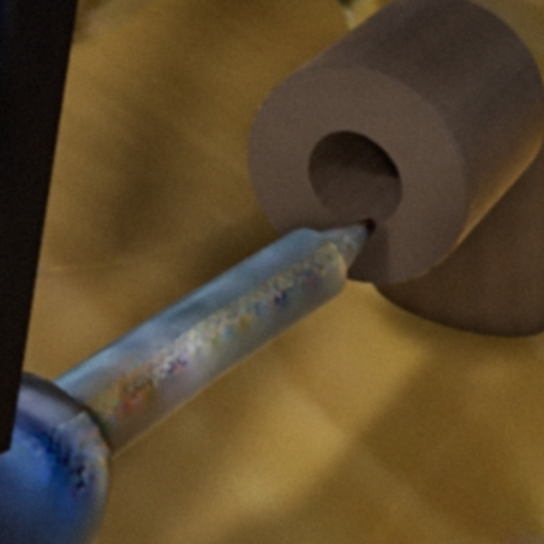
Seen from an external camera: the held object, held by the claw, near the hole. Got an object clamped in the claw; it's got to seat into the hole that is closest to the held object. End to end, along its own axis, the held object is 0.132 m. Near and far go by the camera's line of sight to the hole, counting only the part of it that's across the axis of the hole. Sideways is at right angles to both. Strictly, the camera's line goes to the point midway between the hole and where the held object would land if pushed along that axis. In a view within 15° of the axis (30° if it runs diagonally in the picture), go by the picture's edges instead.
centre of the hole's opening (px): (355, 178)
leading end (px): (372, 222)
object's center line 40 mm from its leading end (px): (58, 459)
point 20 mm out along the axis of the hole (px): (245, 278)
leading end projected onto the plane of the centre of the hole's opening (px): (383, 212)

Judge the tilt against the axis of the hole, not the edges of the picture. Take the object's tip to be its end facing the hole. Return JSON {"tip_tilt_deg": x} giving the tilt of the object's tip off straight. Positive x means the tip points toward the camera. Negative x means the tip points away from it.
{"tip_tilt_deg": 6}

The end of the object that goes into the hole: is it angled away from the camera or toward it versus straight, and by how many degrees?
Toward the camera, 6°
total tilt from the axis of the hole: 8 degrees
